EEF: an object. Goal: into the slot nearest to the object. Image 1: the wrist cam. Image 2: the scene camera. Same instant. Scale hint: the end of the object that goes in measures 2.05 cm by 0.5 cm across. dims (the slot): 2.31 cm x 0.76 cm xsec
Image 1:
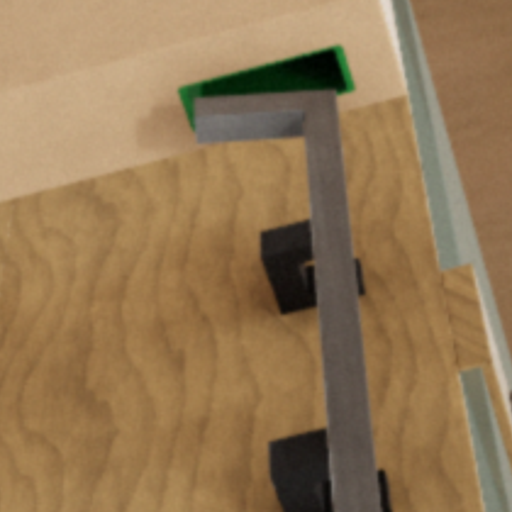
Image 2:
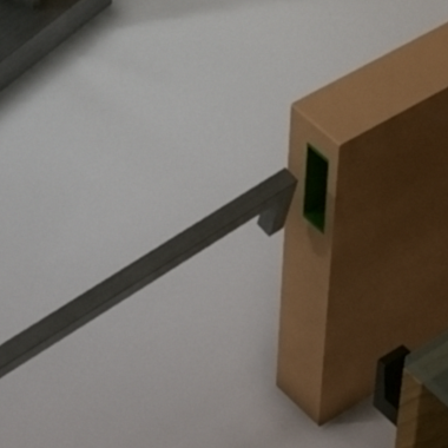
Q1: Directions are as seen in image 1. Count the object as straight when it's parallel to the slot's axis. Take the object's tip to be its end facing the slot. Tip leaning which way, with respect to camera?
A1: Toward the camera.

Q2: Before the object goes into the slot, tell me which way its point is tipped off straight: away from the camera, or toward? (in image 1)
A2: Toward

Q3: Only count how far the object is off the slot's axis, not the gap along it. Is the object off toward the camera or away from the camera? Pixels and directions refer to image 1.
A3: toward the camera

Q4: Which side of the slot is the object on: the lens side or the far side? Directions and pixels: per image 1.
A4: the lens side

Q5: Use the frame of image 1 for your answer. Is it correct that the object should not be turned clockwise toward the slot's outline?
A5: Yes

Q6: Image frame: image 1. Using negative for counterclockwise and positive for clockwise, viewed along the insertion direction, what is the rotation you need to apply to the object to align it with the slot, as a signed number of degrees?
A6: -13°

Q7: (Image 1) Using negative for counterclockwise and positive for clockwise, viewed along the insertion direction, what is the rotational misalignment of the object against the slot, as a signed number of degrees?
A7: +13°
